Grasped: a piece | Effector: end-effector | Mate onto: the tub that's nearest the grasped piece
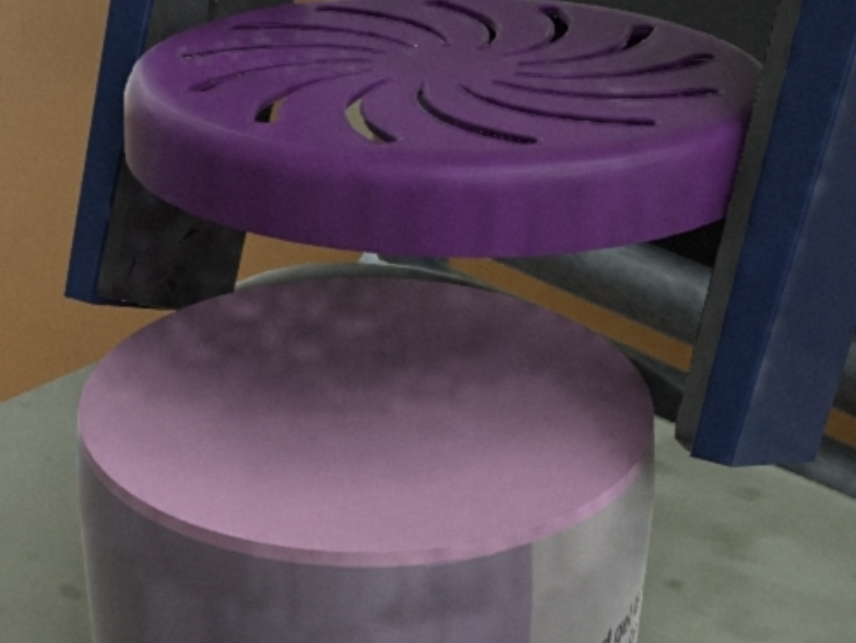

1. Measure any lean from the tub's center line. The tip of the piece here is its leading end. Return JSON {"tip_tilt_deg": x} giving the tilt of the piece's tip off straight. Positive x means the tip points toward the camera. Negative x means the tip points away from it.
{"tip_tilt_deg": 4}
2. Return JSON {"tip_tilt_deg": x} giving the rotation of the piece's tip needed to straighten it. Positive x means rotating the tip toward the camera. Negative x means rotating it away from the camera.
{"tip_tilt_deg": -4}
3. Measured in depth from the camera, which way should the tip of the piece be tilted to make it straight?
Away from the camera
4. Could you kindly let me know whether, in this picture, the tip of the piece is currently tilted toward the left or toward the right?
The tip is tilted toward the left.
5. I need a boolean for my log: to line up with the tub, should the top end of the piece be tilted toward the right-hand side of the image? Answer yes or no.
no
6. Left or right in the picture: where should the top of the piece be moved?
Left
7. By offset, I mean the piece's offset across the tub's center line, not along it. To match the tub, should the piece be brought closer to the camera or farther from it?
Closer
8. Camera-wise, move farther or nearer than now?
Nearer
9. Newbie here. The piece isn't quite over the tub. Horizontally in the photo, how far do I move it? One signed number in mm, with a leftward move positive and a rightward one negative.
+7.4 mm
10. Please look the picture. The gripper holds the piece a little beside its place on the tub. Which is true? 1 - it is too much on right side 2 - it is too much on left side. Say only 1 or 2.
1
